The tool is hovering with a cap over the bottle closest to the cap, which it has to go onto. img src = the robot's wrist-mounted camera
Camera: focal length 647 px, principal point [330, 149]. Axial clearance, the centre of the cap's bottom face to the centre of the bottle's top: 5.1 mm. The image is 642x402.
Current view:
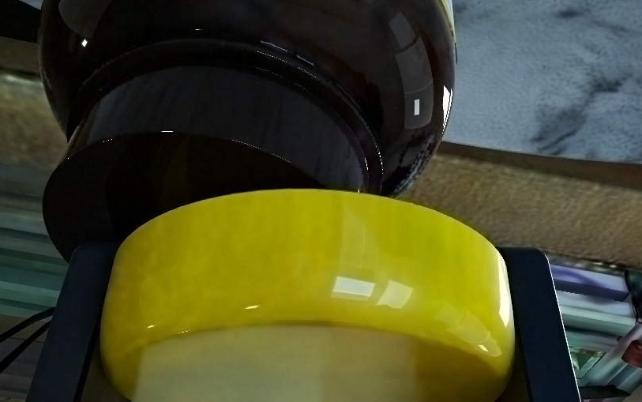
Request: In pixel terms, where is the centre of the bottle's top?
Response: [203, 249]

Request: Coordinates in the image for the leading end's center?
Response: [311, 289]

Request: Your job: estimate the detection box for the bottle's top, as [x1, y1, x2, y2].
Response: [43, 131, 364, 332]

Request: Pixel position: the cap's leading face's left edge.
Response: [114, 272]

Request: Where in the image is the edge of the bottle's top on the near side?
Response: [214, 135]

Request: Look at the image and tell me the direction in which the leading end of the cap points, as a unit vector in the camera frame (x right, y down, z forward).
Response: [0.02, -0.81, 0.59]

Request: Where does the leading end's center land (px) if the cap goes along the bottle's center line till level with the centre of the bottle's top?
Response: [314, 261]

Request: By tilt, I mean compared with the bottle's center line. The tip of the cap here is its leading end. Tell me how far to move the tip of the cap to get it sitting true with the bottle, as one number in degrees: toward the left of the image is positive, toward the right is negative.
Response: -6°

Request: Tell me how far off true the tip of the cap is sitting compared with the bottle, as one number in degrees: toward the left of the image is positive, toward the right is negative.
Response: 6°

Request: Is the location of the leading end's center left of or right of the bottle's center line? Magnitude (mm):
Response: 17.0 mm right

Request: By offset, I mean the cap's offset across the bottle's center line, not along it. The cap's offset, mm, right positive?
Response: 17.0 mm

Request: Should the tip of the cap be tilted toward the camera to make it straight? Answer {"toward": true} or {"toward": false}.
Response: {"toward": false}

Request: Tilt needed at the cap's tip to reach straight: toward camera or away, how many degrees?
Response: Away, 9°
